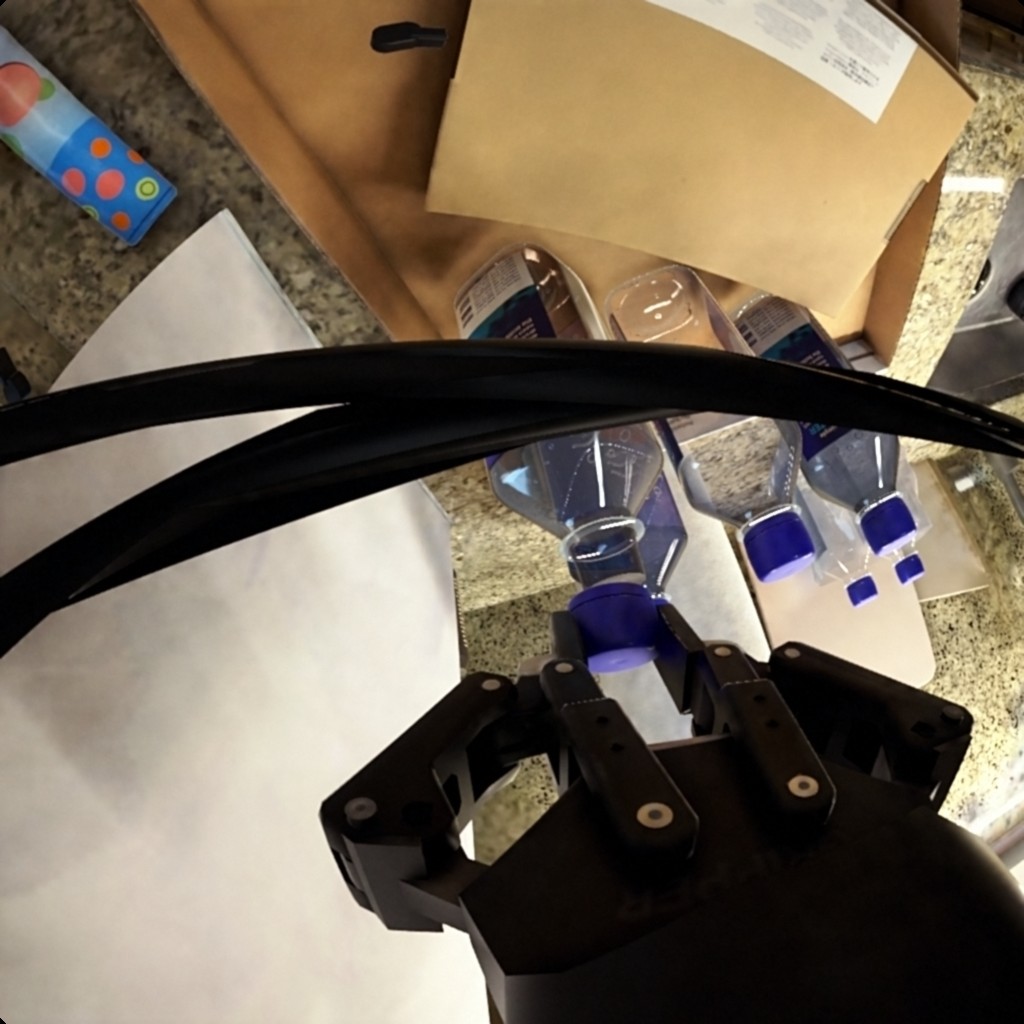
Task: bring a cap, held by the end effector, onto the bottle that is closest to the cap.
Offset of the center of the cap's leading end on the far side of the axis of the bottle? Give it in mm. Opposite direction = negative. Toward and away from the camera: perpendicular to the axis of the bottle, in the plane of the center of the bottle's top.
-6
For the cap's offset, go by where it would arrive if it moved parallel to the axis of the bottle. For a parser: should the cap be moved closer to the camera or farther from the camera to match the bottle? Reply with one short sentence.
It should be moved farther from the camera.
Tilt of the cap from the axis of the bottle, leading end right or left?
Right
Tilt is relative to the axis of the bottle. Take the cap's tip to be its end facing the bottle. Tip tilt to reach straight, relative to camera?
7° toward the camera.
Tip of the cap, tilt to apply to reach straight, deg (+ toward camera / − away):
7°
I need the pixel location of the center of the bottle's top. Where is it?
(615, 586)
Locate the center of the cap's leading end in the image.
(609, 600)
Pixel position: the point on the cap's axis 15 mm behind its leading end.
(615, 641)
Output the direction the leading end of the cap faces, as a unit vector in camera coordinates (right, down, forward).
[-0.05, -0.82, 0.57]
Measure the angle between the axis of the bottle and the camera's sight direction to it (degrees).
72
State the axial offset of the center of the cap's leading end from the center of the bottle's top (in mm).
6
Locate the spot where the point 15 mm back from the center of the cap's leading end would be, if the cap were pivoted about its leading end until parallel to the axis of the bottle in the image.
(620, 642)
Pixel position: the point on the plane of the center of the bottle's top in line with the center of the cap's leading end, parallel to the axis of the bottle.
(604, 584)
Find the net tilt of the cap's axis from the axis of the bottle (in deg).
9
